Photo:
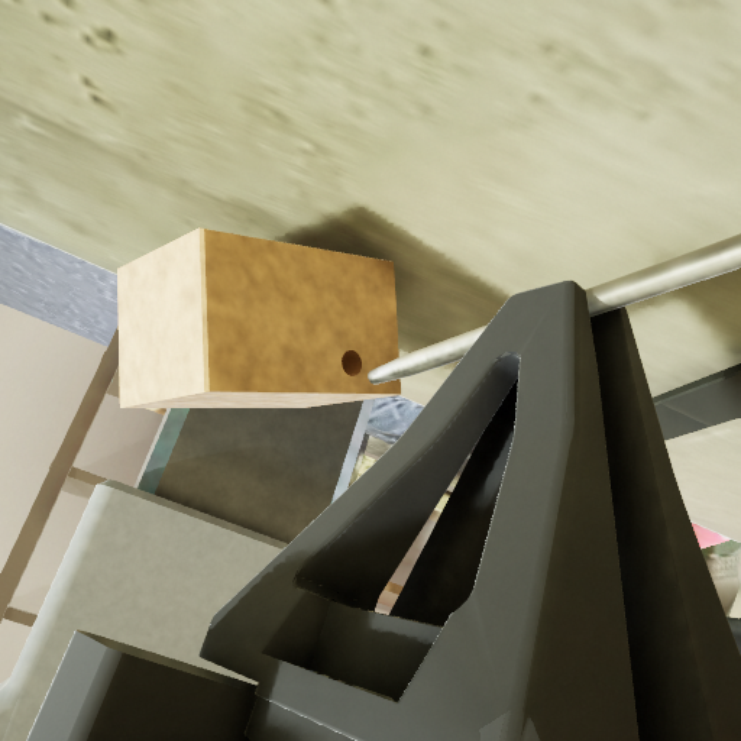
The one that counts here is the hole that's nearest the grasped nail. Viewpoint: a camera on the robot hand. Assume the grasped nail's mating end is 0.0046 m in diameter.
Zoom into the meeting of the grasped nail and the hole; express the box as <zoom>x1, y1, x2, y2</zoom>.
<zoom>300, 260, 500, 460</zoom>
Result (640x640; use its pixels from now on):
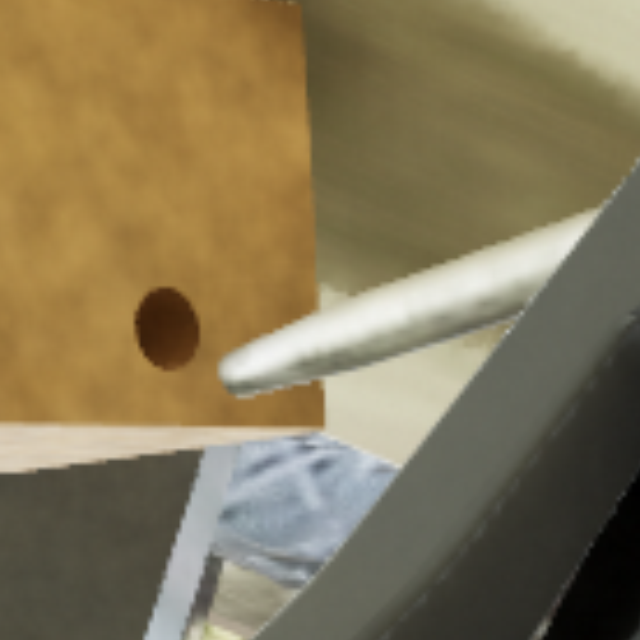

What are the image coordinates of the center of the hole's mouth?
(167, 328)

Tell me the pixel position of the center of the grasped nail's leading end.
(237, 374)

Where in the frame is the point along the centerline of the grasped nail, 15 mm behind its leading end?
(386, 322)

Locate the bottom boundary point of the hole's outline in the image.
(175, 371)

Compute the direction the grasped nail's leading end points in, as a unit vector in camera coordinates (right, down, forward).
[-0.63, 0.23, 0.74]

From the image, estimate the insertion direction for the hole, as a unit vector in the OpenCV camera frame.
[-0.67, 0.12, 0.74]

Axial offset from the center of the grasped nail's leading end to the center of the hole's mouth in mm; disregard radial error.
1.9 mm

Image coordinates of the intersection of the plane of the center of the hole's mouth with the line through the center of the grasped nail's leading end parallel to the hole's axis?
(219, 377)

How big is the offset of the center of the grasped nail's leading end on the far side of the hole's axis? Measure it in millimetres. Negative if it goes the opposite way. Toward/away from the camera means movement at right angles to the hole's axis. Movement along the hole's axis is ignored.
3.9

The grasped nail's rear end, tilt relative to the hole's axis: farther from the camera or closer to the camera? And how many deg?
1° closer

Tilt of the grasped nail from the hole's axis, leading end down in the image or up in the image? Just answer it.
down

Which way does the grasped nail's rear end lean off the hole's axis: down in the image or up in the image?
up
